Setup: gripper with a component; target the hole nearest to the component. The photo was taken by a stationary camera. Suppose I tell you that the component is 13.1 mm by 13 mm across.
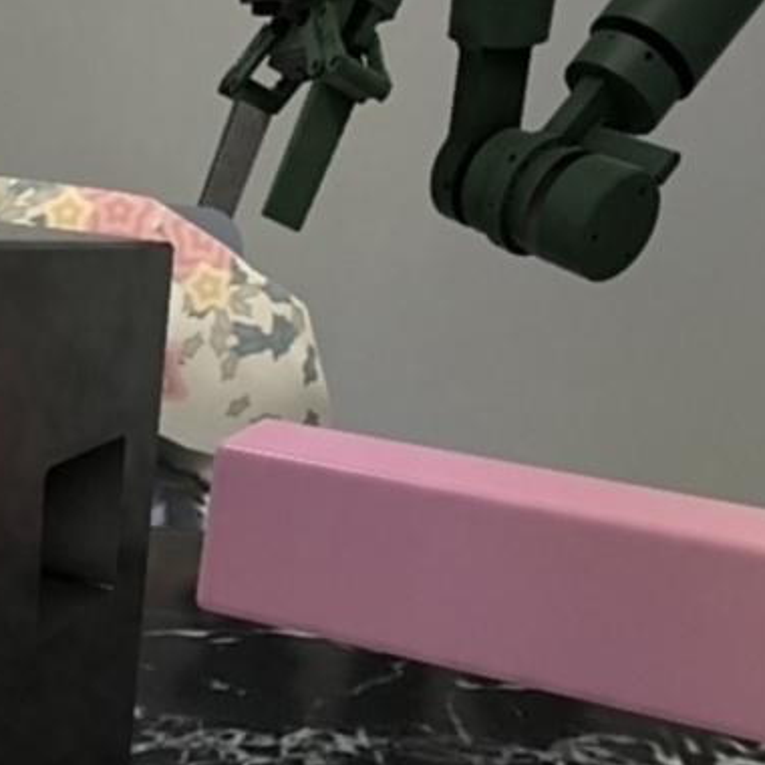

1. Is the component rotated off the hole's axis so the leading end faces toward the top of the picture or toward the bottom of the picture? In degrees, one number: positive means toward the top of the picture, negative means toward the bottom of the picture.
1
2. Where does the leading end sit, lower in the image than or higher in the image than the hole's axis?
higher
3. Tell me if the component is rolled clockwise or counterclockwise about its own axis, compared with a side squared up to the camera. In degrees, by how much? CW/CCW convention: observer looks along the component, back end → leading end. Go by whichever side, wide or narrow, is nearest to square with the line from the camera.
16 degrees counterclockwise
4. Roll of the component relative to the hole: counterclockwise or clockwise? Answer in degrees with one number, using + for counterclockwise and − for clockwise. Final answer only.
-1
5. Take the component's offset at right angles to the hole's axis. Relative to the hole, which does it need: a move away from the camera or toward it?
away
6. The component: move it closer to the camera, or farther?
Farther
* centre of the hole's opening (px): (83, 535)
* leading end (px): (229, 507)
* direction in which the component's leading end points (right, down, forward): [-0.95, -0.20, 0.25]
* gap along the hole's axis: 12.1 mm
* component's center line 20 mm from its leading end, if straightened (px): (484, 557)
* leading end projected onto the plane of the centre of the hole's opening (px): (90, 479)
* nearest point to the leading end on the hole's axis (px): (220, 564)
